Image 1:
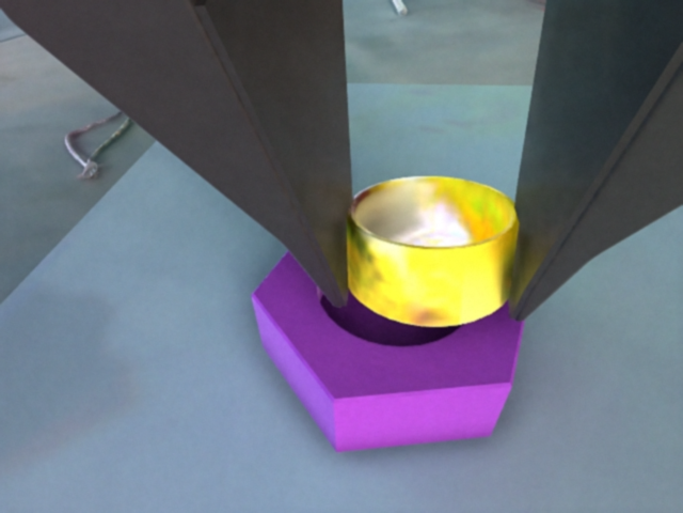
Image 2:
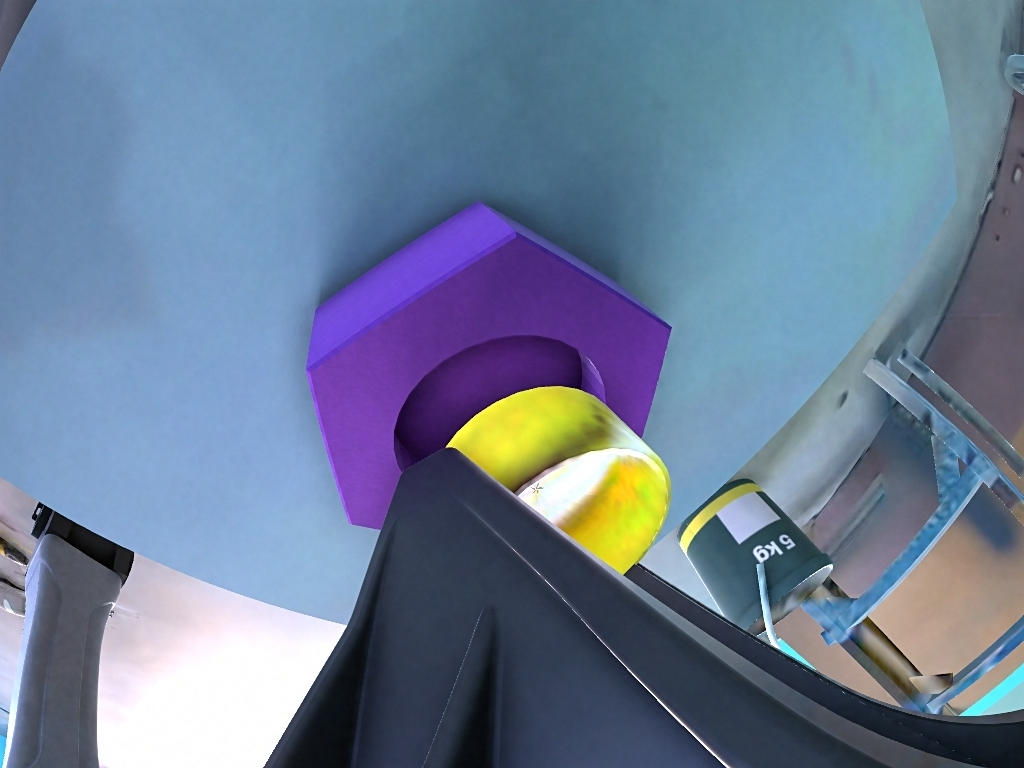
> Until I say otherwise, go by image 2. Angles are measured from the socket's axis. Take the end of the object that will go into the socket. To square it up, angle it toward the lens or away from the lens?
Toward the lens
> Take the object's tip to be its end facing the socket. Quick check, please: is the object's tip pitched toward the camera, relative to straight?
No
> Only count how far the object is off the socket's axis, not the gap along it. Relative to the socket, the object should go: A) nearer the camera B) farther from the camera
A
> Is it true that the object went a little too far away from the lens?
Yes
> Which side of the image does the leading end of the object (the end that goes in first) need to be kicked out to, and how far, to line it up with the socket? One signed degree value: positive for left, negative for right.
-7°
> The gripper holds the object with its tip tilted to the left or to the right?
The tip is tilted to the left.
